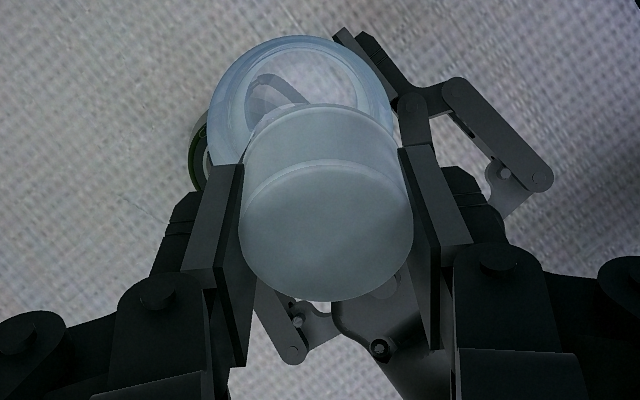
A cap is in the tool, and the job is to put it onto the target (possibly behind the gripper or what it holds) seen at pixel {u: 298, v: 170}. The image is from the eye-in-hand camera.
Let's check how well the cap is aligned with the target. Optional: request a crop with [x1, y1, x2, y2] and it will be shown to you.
[110, 40, 400, 330]
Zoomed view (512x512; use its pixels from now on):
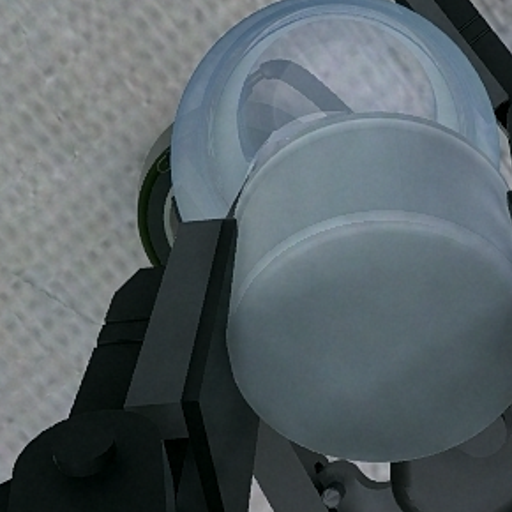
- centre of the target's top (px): (333, 229)
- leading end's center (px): (375, 242)
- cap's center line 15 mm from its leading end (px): (380, 315)
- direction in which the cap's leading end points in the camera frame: [-0.03, -0.56, 0.83]
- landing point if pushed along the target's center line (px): (373, 230)

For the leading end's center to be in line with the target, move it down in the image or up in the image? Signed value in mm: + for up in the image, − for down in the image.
0.0

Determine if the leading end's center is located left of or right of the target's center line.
right

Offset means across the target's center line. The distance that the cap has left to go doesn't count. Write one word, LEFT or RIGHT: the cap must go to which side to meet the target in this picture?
LEFT

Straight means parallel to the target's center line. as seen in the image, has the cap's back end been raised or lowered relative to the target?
it's been lowered.
